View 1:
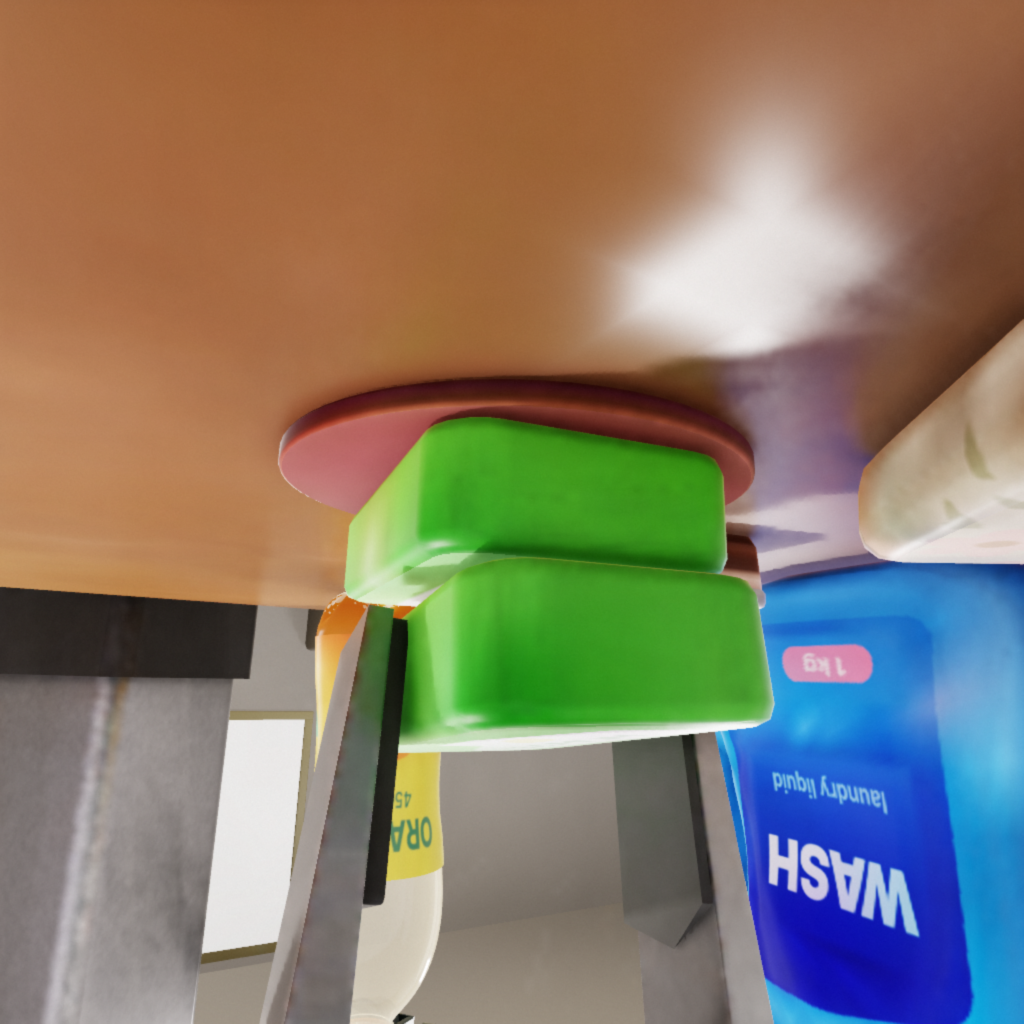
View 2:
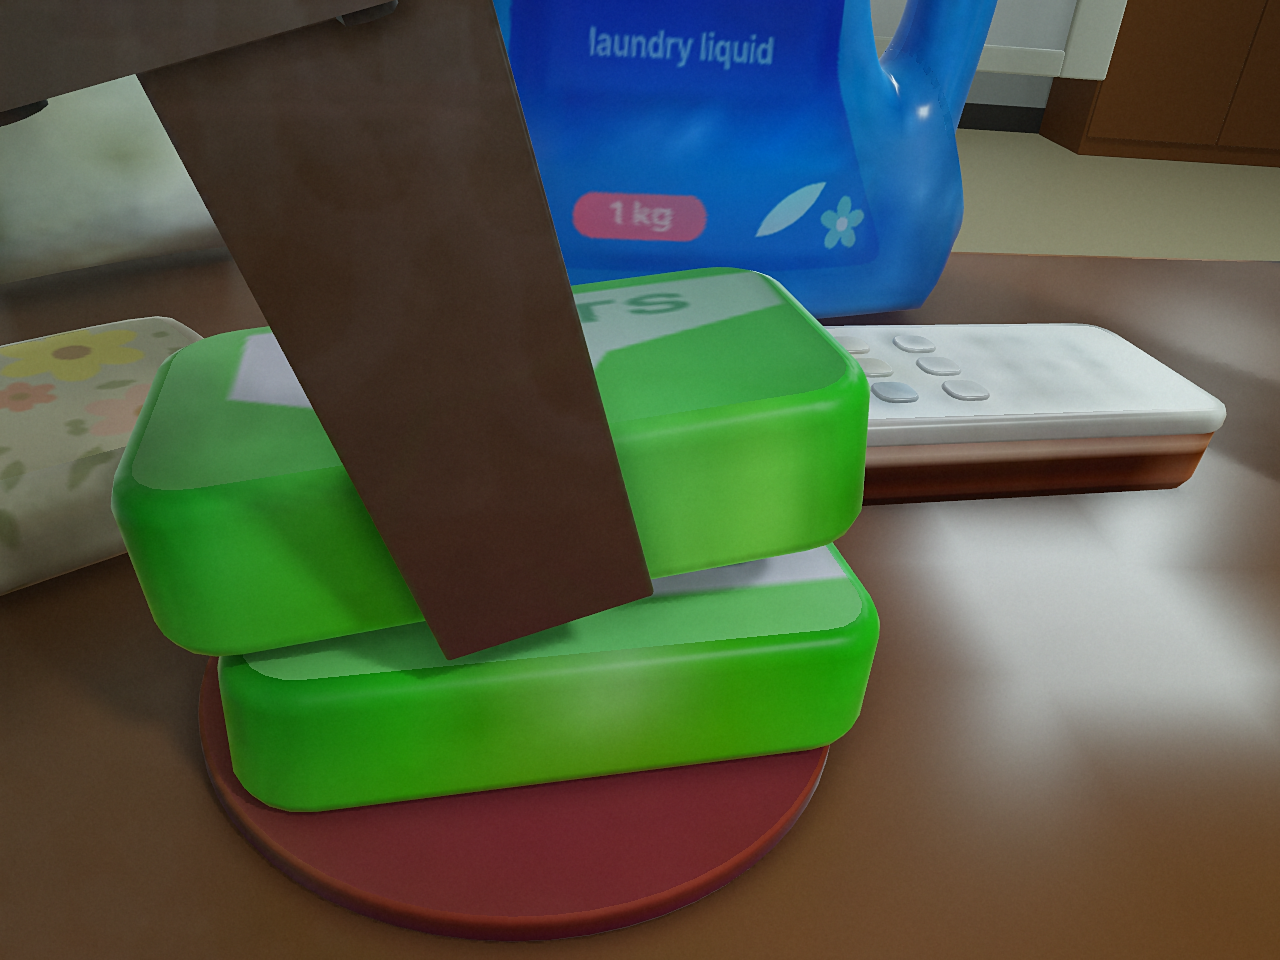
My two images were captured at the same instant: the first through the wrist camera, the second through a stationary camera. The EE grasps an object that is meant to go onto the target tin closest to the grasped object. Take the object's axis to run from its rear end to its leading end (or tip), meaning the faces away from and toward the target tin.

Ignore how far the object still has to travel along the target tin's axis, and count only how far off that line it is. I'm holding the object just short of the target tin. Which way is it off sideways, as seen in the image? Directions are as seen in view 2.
Left.
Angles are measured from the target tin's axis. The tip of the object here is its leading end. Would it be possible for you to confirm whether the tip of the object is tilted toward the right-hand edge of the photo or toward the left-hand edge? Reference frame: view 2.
It is tilted toward the right-hand edge.
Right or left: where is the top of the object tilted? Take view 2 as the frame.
left
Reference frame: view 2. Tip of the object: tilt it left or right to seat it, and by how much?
Left by 8°
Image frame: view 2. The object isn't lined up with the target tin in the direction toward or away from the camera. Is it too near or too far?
Too far
